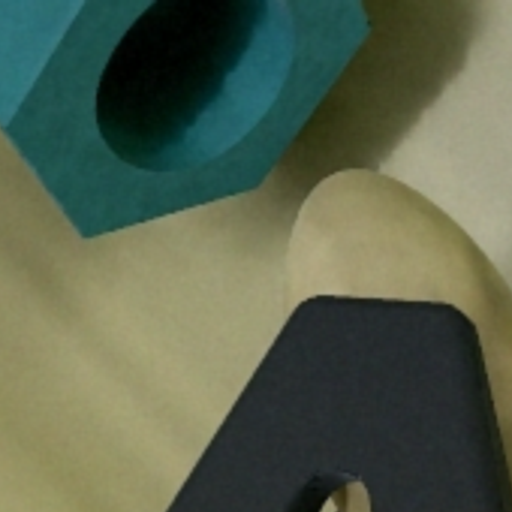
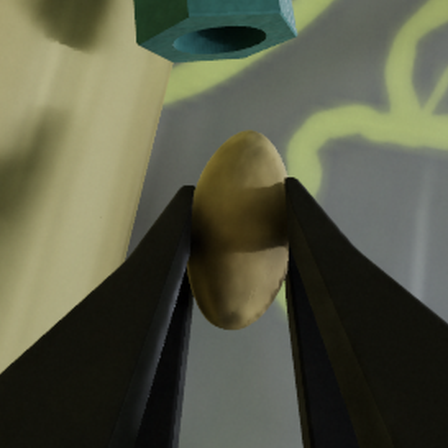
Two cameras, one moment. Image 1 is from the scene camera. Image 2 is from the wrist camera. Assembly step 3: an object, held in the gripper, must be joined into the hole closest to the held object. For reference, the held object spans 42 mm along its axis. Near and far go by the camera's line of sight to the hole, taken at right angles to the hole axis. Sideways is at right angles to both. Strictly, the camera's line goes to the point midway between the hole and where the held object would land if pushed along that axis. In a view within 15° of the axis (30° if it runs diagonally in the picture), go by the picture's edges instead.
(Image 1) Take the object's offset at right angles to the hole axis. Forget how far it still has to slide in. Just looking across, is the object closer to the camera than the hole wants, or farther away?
closer

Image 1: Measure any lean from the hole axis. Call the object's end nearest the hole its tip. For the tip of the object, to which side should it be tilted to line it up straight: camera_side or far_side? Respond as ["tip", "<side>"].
["tip", "far_side"]

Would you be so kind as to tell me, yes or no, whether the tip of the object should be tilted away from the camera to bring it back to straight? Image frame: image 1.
Yes

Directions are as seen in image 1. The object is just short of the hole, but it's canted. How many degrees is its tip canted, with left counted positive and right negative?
-18°

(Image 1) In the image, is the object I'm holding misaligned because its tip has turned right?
Yes

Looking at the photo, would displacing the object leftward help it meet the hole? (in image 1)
Yes

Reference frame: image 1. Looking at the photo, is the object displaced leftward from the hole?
No

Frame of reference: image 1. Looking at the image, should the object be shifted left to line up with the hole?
Yes
